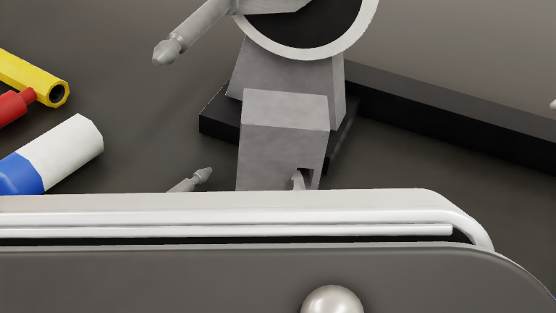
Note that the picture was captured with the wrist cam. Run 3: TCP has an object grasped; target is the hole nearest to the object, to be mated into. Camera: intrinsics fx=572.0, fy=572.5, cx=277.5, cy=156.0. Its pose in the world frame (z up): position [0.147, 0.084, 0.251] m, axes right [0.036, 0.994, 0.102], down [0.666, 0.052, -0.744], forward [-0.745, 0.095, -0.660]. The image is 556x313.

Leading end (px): [298, 176]
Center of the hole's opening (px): [303, 178]
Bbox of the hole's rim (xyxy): [293, 167, 314, 189]
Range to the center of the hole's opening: 24.8 cm
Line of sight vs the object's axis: 42.5°
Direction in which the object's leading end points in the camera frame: [0.02, -0.65, 0.76]
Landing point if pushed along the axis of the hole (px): [298, 175]
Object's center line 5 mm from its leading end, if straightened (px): [299, 184]
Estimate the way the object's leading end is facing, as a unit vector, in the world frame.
[-1.00, 0.06, -0.02]
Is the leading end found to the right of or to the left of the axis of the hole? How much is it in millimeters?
2.1 mm left
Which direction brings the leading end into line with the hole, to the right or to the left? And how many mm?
2.1 mm right
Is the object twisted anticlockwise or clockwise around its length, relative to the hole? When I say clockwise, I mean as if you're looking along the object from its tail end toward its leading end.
Anticlockwise
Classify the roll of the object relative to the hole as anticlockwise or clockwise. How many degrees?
17.3° anticlockwise
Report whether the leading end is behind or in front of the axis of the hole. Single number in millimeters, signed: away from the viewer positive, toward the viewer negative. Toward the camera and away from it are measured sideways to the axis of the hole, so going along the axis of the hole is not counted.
-2.2
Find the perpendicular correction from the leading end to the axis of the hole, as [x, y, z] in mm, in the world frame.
[0.1, 2.4, -1.9]
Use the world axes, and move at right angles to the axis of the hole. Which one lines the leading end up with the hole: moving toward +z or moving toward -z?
-z
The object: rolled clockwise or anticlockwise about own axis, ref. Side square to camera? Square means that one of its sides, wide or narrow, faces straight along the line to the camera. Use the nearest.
Anticlockwise
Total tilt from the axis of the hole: 1.3°
